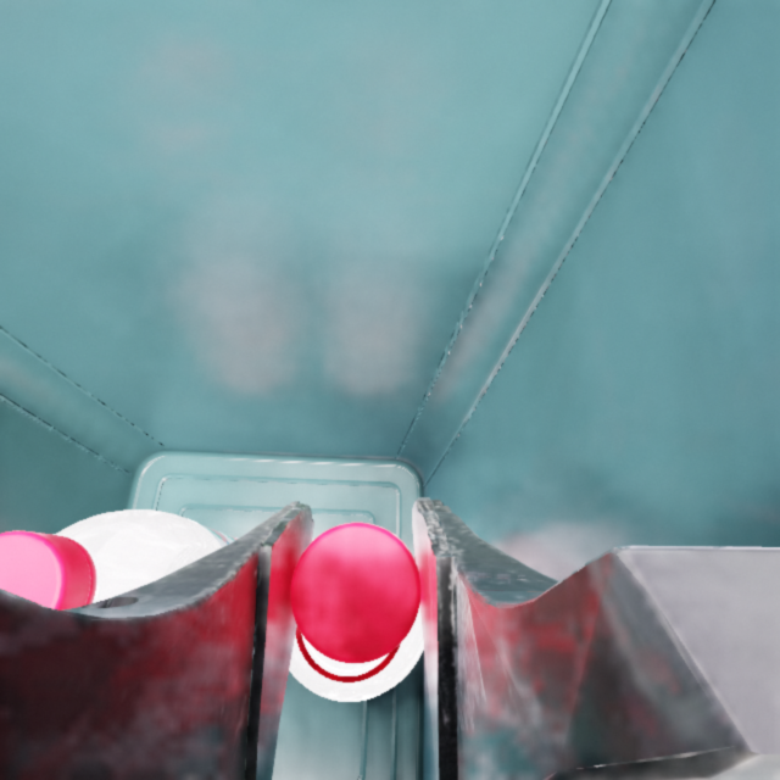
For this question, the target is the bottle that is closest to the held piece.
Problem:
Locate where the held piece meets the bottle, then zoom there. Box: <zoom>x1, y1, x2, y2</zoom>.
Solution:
<zoom>220, 410, 540, 730</zoom>
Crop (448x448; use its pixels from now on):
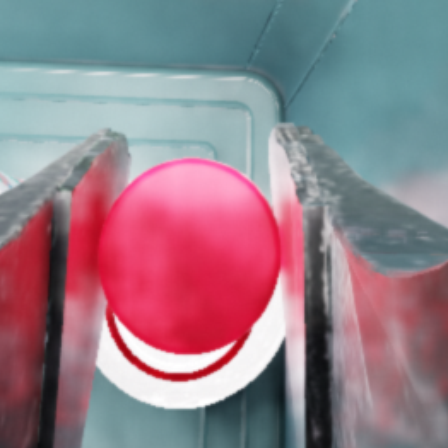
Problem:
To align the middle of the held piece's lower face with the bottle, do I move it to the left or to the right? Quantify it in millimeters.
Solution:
3 mm left
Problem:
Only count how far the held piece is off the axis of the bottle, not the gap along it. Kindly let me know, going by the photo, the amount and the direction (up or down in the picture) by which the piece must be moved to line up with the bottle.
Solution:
Down, 9 mm
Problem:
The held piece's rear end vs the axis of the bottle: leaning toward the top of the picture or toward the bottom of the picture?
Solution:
Down
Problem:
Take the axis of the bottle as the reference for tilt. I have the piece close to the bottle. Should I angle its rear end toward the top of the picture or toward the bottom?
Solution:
Top
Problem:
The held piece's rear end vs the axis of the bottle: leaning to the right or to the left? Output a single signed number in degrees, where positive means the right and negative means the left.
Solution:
-5
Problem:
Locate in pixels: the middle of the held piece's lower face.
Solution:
(195, 247)
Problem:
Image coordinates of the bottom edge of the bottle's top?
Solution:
(178, 374)
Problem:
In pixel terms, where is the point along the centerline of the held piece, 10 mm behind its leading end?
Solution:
(190, 251)
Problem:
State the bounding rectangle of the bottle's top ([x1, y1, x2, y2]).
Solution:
[114, 226, 247, 373]
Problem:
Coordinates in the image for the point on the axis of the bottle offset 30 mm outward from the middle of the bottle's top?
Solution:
(177, 311)
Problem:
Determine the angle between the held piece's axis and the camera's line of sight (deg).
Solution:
6
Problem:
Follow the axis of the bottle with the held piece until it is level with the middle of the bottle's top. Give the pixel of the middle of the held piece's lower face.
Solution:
(195, 247)
